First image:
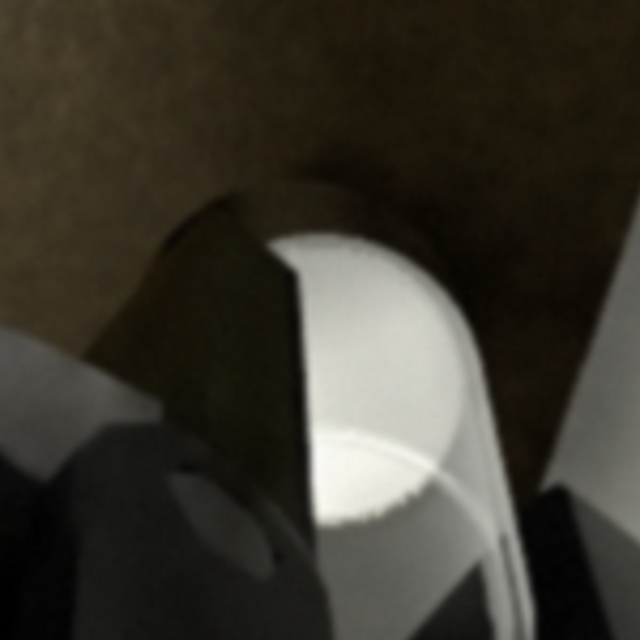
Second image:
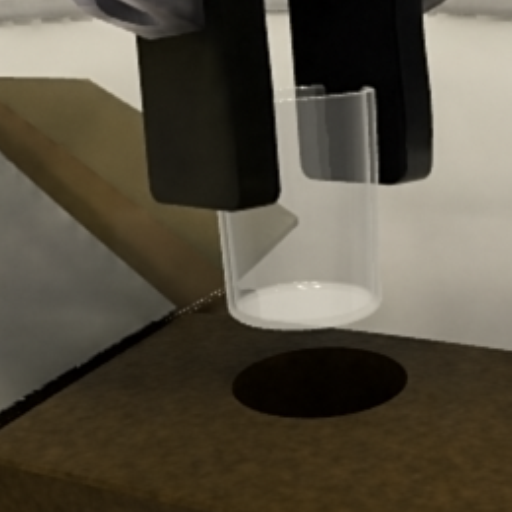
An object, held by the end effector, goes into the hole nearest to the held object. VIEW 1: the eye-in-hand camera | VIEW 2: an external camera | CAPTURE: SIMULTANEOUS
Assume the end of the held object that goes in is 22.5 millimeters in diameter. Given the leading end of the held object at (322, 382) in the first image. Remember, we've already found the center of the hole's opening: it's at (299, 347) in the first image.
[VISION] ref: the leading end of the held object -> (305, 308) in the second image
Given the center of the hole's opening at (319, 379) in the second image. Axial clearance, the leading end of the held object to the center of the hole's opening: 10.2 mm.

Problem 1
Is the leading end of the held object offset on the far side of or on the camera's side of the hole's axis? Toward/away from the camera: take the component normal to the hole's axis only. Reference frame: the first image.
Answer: camera's side
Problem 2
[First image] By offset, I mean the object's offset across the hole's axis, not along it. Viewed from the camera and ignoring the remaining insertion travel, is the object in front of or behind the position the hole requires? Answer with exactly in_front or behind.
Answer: in_front
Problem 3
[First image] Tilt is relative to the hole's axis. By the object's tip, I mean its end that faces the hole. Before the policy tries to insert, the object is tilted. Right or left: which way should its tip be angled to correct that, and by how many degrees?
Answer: Right, 3 degrees
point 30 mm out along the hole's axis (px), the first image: (265, 548)
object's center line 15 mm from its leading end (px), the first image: (321, 486)
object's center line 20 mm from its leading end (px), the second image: (295, 171)
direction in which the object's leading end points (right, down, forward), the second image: [0.09, 0.89, 0.45]
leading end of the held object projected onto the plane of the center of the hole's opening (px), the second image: (310, 373)
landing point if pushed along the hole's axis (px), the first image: (330, 325)
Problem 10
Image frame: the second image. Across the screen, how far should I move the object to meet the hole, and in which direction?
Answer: 1.3 mm to the right
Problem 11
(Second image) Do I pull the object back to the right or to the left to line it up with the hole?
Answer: right
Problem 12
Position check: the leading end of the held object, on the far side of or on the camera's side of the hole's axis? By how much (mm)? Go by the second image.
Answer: 2.6 mm to the far side
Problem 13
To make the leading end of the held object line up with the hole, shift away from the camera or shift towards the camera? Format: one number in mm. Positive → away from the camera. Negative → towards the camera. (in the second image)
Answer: -2.6
